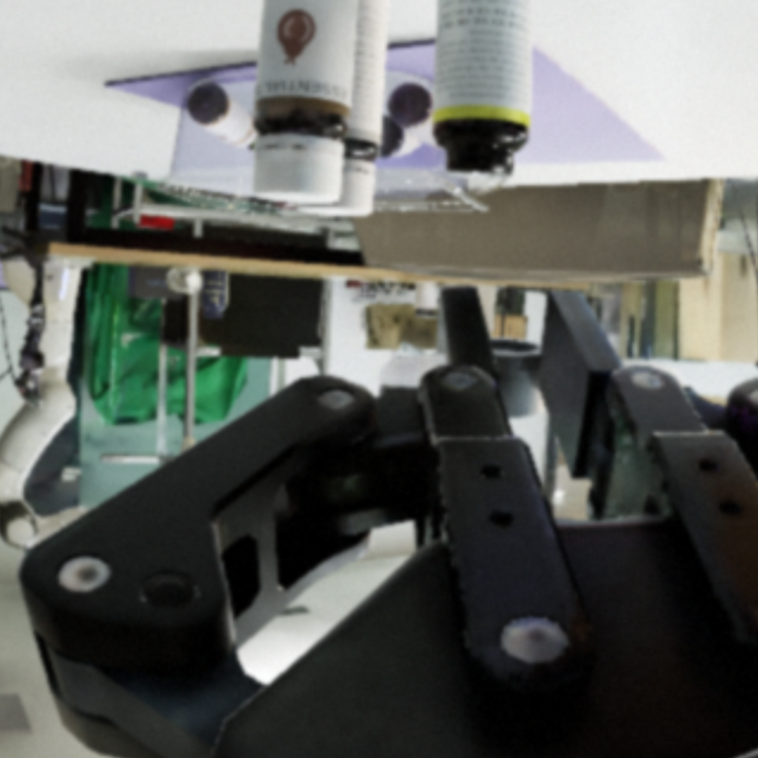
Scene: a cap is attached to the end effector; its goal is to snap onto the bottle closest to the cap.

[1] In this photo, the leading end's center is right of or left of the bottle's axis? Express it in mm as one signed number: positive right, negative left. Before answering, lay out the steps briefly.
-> Leading end at [500, 345], bottle at [479, 173]
Gap along the axis ≈ 39.6 mm
Pushed straight on, it lands at [508, 163]
Its miss has a component of 28.5 px right
Scale that way ≈ 4.37 px/mm
Offset = 28.5 / 4.37 = 6.5 mm
Answer: 6.5
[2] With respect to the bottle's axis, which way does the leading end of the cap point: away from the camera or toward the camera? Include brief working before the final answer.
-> If it were straight, the cap would be seen about 93° from end-on
It's seen about 100° from end-on
Its rear end leans 100 - 93 = 7° away from the camera, so its leading end points toward the camera
Answer: Toward
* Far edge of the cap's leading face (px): [500, 337]
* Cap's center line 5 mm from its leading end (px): [499, 368]
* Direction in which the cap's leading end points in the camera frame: [0.05, -1.00, 0.00]
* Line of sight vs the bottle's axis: 82 deg
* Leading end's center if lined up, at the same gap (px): [472, 340]
